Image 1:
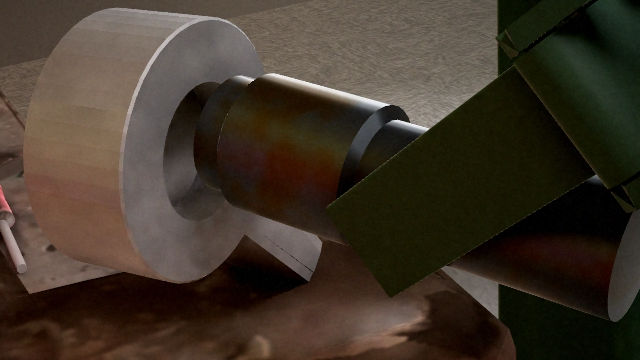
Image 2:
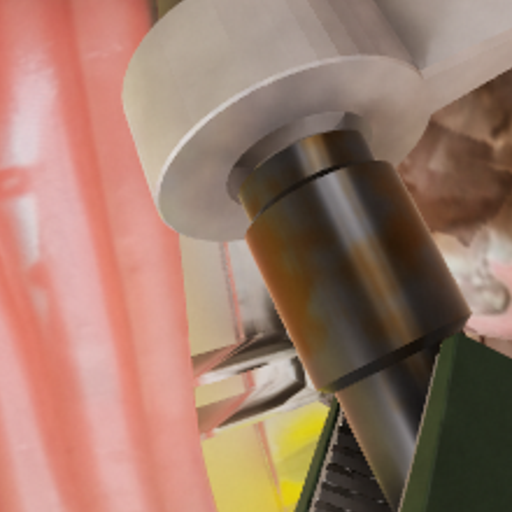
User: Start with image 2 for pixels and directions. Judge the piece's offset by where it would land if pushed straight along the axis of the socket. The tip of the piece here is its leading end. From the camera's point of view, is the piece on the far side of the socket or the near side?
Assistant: The near side
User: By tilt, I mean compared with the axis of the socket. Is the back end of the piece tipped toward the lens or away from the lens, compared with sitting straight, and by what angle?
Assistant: Away from the lens, 7.4°
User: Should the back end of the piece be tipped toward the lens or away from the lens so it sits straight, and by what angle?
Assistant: Toward the lens, 7.4°
